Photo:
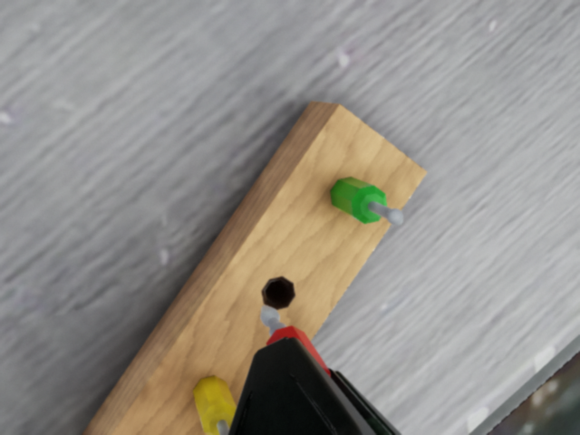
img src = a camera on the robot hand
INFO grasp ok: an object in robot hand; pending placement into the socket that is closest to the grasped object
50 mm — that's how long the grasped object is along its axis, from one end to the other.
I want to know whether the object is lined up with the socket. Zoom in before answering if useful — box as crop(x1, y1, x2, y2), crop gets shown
crop(190, 230, 330, 370)
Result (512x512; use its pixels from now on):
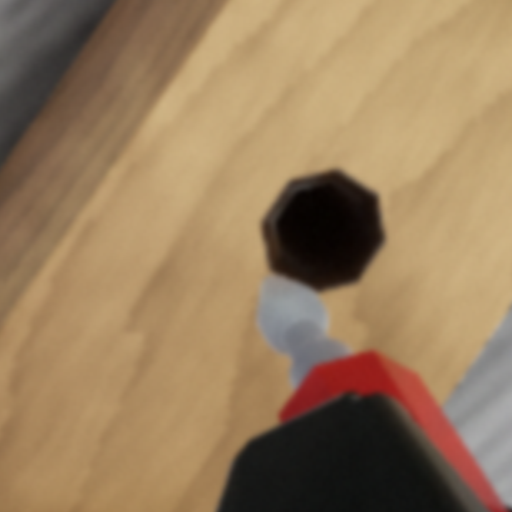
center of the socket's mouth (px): (323, 231)
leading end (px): (271, 284)
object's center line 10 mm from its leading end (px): (316, 359)
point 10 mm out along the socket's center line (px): (359, 275)
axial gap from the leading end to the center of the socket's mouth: 13.0 mm
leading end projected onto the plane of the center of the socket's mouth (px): (230, 226)
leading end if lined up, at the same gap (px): (371, 289)
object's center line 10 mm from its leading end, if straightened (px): (308, 334)

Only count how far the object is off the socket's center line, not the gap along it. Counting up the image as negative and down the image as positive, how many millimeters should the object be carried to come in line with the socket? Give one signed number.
+1.0 mm

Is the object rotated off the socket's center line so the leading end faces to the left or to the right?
left

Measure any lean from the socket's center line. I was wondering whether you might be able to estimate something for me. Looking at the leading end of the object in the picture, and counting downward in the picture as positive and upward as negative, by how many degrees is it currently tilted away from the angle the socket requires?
-10°

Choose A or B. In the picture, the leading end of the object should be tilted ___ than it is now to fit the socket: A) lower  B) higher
A
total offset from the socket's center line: 7.0 mm
